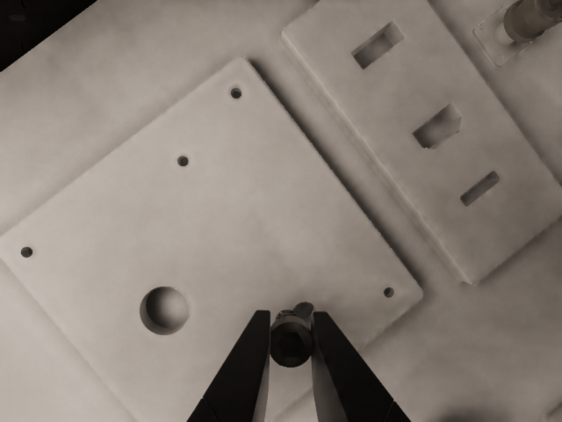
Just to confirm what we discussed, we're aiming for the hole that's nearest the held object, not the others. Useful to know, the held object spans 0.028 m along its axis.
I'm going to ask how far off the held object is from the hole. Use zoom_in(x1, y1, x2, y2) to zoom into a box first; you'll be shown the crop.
zoom_in(240, 260, 350, 370)
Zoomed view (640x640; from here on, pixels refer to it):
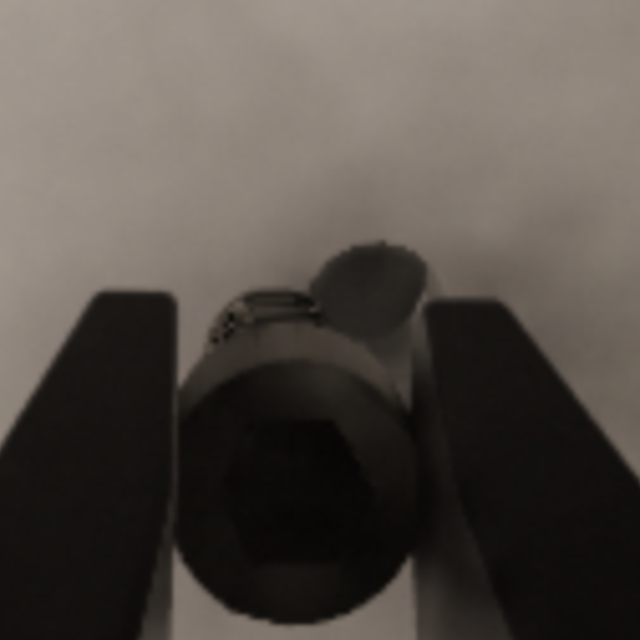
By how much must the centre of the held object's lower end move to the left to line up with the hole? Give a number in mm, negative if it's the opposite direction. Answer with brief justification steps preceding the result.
Leading end at (270, 352), hole at (377, 315)
Gap along the axis ≈ 2.9 mm
Pushed straight in, it lands at (267, 338)
Its miss has a component of 111.6 px to the left
Scale that way ≈ 16.07 px/mm
Offset = 111.6 / 16.07 = 6.9 mm
=> -6.9
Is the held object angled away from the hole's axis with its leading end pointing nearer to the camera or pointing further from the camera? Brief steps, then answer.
Leading end at (270, 352)
20 mm back along its center line: (287, 444)
If it were straight, that would be at (299, 475)
The difference has a component of 33.2 px nearer to the camera
At about 19.14 px/mm, that's 33.2 / 19.14 = 1.7 mm
Its rear end leans asin(1.7 / 20) = 5° that way, so its leading end points further from the camera
=> Further
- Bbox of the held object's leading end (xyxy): [203, 284, 337, 421]
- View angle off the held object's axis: 13°
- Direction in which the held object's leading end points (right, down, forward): [-0.03, 0.05, 1.00]
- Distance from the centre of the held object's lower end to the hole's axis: 7.0 mm
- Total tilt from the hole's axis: 5°
